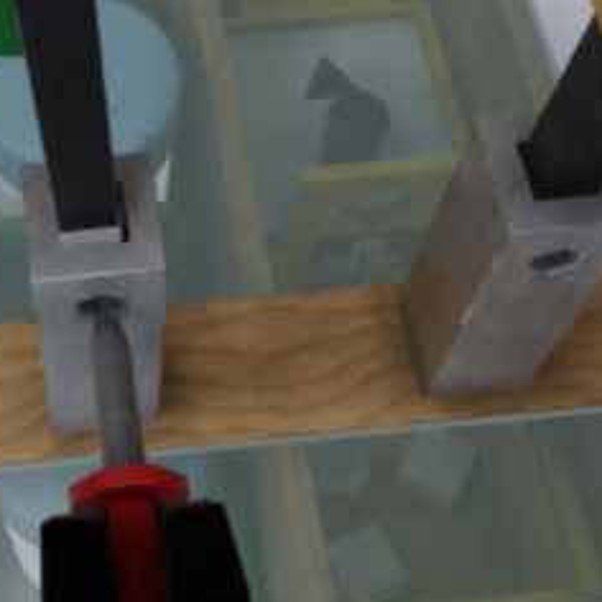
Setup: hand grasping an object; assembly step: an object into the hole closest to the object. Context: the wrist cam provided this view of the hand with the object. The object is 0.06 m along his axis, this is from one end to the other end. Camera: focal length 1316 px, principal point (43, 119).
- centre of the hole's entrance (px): (100, 308)
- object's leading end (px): (105, 316)
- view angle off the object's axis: 60°
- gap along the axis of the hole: 3 mm
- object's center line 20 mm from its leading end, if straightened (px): (121, 447)
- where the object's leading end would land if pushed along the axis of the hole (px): (103, 296)
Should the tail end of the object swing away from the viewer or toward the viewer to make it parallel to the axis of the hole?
away
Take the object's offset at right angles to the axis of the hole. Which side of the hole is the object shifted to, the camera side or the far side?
The camera side, 4 mm.
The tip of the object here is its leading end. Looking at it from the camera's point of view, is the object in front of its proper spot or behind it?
front
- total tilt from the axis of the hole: 7°
